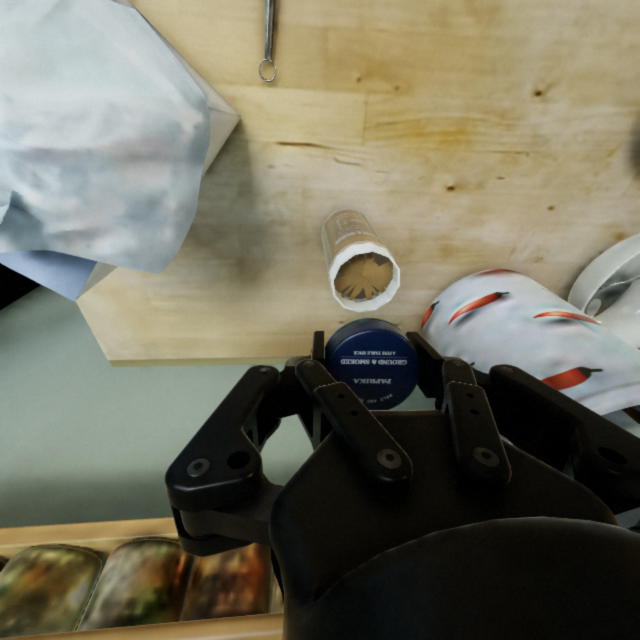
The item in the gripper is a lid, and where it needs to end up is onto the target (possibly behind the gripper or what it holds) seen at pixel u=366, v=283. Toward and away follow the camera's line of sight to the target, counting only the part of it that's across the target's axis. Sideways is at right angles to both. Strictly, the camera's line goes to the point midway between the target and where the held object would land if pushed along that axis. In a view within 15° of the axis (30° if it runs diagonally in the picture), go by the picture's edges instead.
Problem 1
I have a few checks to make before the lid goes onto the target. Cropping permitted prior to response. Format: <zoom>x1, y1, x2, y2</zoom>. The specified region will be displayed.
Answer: <zoom>240, 210, 500, 470</zoom>
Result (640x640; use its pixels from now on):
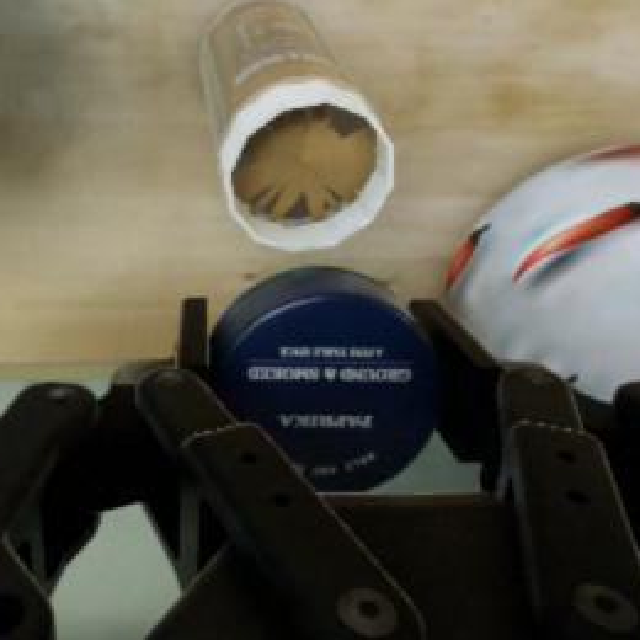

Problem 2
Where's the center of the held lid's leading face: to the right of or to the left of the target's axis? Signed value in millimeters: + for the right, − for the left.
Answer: -15.2

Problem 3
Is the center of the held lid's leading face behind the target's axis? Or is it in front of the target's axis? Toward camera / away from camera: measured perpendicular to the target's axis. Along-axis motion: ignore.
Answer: Behind

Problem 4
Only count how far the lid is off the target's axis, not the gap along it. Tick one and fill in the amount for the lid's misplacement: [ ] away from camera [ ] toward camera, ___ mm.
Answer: Away from camera, 22.8 mm

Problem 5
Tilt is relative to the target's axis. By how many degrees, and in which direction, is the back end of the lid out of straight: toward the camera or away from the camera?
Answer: 16.0°, toward the camera
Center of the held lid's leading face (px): (313, 369)
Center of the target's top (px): (310, 180)
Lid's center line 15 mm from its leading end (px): (325, 402)
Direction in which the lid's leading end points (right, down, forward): [-0.02, -0.33, 0.95]
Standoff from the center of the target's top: 43.8 mm
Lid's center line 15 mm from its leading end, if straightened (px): (327, 417)
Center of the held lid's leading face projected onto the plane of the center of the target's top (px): (281, 264)
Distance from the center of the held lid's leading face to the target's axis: 27.4 mm
